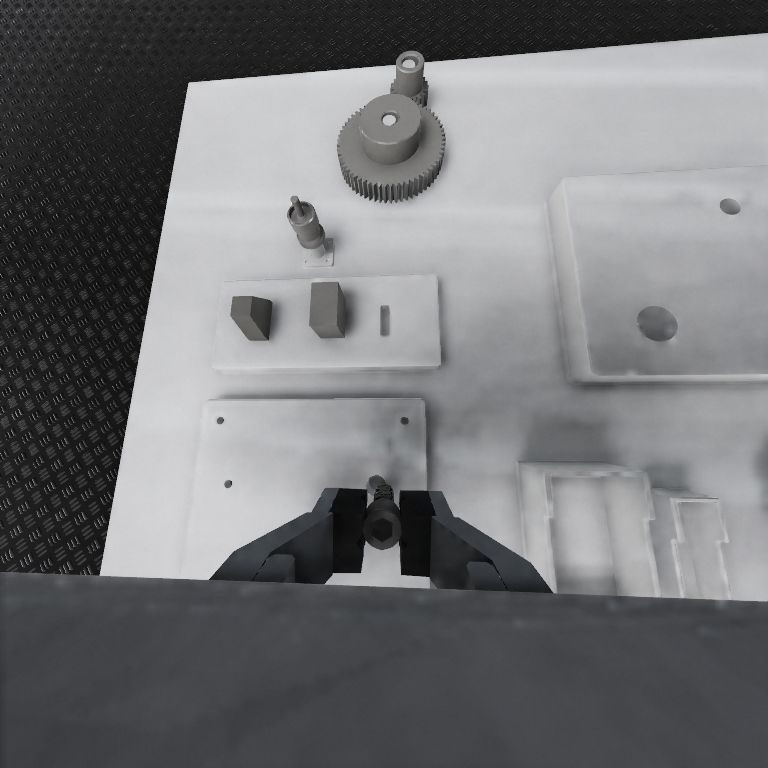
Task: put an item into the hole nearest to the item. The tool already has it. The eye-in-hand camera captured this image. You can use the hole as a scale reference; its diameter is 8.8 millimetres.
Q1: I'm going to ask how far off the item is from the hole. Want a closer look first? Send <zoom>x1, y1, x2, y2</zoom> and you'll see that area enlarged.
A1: <zoom>330, 460, 430, 560</zoom>
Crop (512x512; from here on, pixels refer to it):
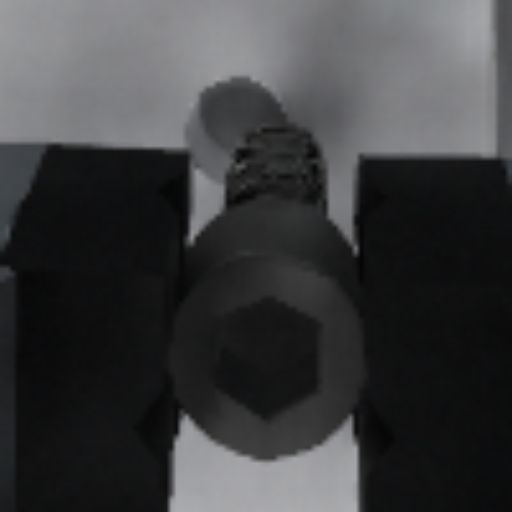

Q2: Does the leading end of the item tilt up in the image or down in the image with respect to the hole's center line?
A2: up

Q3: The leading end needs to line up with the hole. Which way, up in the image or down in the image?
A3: up

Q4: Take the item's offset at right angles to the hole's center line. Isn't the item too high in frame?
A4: No

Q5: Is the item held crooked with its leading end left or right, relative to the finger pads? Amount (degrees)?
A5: right, 0.1°

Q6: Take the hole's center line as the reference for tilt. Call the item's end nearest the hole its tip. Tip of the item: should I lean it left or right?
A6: Right.

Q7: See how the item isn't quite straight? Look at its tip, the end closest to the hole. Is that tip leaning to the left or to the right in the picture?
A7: Left

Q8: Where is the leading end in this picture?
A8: [277, 166]

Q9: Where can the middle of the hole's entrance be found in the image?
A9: [236, 131]

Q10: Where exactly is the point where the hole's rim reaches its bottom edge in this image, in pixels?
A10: [236, 185]

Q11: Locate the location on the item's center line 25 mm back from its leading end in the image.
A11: [269, 327]

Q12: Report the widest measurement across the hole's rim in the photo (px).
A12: 107 px

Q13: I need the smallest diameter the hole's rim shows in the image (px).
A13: 100 px

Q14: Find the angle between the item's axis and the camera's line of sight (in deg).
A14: 22.2°

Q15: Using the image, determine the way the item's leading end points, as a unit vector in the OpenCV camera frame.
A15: [0.02, 0.05, 1.00]

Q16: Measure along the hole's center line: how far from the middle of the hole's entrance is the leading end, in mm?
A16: Hard to tell when looking along the axis: about 1 to 13 mm. A side view would settle it.

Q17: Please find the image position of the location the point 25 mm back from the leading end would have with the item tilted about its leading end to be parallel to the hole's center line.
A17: [255, 278]

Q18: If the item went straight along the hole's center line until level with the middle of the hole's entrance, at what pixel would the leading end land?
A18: [279, 156]
